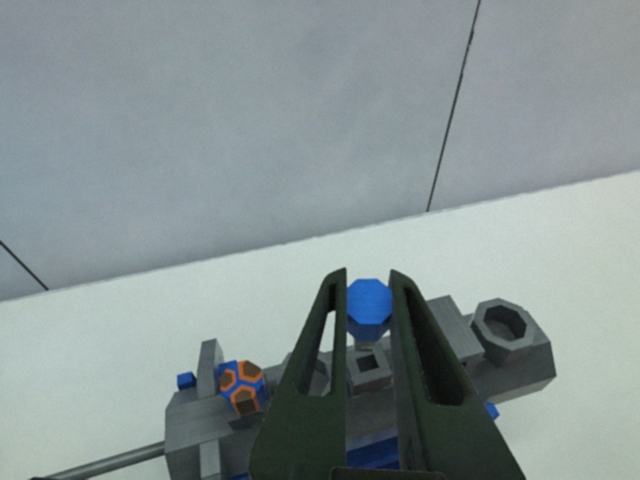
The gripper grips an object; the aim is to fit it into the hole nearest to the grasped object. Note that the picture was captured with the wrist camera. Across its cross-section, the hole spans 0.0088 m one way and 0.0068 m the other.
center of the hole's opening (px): x=367, y=363
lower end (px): x=363, y=344
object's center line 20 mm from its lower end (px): x=365, y=326
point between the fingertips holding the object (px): x=367, y=282
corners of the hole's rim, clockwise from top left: x=355, y=358, x=373, y=353, x=379, y=367, x=360, y=373
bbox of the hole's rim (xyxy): [355, 353, 379, 373]
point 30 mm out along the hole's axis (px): x=372, y=328
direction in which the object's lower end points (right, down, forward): [0.06, 0.56, 0.82]
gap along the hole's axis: 15 mm
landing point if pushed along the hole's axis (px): x=361, y=361
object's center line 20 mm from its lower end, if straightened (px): x=366, y=318

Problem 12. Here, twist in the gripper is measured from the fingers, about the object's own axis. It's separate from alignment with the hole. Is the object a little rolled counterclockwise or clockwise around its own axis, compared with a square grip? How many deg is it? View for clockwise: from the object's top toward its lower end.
3° counterclockwise

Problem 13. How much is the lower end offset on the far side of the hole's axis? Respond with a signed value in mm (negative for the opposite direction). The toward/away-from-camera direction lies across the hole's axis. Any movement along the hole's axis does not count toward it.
0

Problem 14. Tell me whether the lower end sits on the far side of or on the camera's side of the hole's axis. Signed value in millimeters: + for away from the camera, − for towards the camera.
0

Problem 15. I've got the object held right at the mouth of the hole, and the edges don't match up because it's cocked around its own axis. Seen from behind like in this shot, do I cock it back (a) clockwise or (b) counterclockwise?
b

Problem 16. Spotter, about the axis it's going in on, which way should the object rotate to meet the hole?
Counterclockwise

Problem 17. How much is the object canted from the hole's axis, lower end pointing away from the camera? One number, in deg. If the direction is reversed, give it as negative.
9
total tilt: 9°
